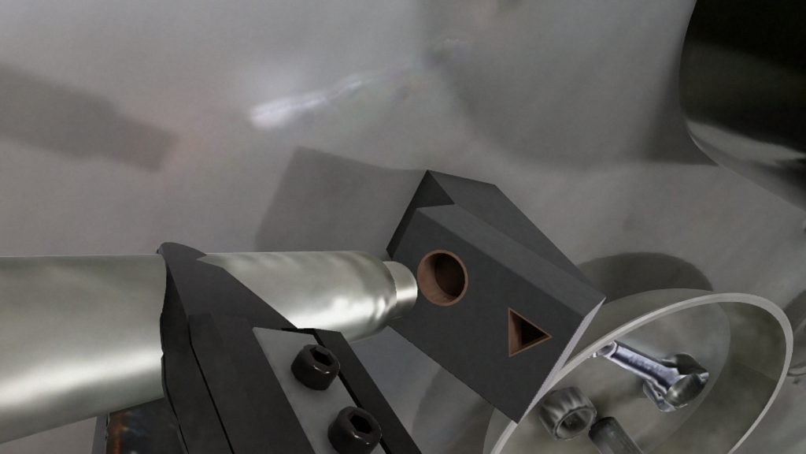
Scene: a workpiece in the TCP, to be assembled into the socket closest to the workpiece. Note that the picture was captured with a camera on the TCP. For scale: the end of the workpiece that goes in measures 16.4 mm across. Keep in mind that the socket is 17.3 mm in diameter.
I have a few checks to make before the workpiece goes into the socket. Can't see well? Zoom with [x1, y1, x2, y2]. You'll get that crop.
[210, 144, 520, 454]
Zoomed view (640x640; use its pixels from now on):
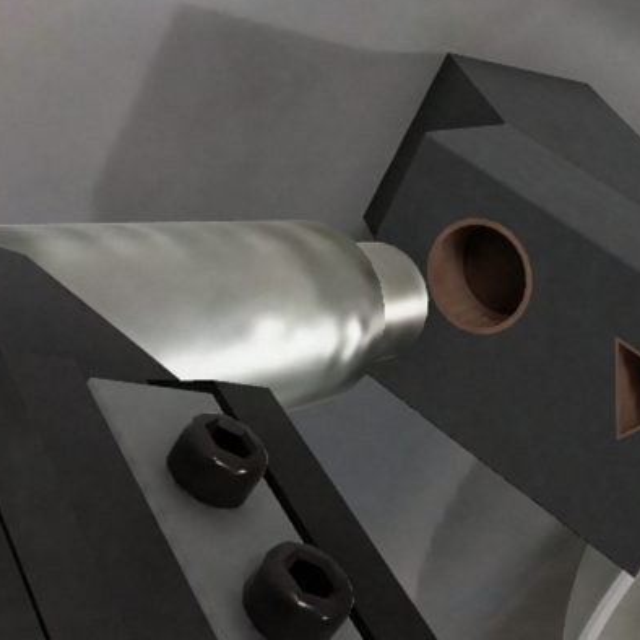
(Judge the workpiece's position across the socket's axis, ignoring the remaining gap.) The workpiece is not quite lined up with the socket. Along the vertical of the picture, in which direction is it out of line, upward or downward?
Upward
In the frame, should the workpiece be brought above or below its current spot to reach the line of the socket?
Below
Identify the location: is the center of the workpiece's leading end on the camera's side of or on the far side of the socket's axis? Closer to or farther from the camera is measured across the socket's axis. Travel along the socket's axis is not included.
camera's side
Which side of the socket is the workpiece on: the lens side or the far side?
the lens side
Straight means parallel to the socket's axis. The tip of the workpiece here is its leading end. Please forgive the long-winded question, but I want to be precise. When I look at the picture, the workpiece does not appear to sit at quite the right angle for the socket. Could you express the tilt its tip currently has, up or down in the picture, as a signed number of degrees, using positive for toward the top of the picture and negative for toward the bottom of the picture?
-5°
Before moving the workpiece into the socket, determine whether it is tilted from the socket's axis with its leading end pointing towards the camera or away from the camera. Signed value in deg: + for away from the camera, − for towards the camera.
+5
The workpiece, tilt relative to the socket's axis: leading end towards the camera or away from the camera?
away
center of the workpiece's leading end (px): (374, 300)
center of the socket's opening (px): (478, 276)
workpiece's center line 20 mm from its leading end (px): (299, 312)
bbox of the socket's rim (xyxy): [432, 224, 526, 328]
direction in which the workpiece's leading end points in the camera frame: [0.45, 0.03, 0.89]
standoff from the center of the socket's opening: 35.4 mm
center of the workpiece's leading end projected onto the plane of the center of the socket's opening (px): (483, 264)
